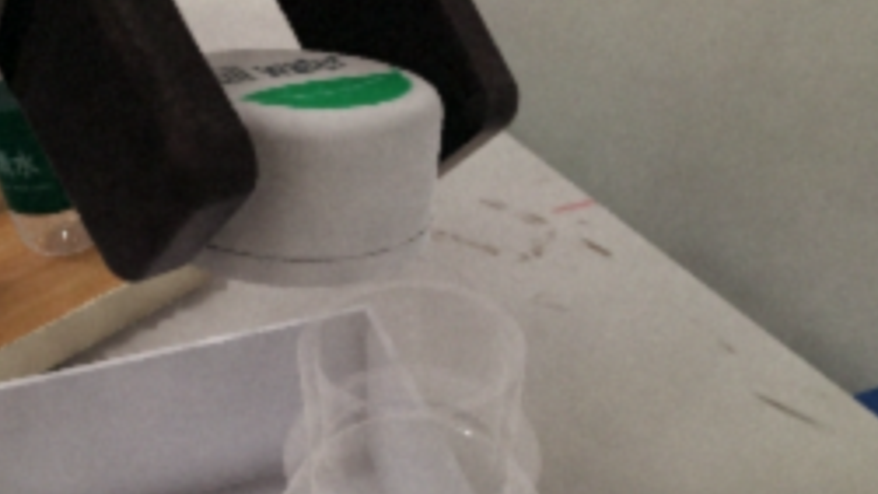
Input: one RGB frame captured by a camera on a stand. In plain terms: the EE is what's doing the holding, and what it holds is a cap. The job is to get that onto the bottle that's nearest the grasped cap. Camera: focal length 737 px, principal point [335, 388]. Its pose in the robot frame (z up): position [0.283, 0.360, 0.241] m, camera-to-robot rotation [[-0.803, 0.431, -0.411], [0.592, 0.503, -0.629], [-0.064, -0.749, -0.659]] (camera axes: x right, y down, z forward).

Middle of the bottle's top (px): [410, 340]
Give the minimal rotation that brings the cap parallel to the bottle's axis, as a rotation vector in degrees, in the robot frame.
[0, 10, 0]
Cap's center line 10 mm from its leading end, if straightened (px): [282, 141]
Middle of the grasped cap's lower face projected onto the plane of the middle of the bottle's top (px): [298, 282]
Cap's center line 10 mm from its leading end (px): [295, 138]
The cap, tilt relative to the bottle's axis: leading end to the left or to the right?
Left
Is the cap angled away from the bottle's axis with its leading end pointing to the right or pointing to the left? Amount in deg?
8° left
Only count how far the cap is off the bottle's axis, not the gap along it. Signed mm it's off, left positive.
13 mm
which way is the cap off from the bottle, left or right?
left
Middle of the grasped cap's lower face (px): [292, 223]
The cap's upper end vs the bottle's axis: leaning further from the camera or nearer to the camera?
Further
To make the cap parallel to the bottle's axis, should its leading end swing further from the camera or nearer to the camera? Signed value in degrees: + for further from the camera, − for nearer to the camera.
6
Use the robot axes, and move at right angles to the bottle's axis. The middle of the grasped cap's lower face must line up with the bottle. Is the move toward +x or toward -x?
-x
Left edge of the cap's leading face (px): [153, 215]
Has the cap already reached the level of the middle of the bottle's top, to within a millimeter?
No
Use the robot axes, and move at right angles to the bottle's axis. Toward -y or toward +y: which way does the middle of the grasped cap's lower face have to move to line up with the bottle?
+y
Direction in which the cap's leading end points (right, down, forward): [-0.07, 0.81, 0.58]
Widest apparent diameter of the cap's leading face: 279 px
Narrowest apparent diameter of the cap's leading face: 113 px
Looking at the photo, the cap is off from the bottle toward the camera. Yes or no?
No
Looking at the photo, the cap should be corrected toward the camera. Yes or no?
Yes
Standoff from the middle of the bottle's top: 8 mm
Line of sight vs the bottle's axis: 52°
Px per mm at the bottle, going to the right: 9.0
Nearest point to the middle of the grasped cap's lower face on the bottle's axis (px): [410, 278]
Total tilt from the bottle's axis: 10°
